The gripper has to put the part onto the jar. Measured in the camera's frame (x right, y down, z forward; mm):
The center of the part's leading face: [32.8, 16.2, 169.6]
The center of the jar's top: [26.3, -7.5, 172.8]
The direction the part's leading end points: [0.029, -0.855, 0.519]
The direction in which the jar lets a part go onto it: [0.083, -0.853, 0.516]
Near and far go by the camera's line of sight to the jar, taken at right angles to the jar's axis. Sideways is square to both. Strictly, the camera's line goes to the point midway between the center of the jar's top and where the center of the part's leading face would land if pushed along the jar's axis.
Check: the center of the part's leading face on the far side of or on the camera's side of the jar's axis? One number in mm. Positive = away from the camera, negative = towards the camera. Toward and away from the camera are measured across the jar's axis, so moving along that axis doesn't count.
10.7
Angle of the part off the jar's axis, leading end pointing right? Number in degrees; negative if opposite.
-3
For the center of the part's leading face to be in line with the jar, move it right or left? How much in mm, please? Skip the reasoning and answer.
left, 6.7 mm
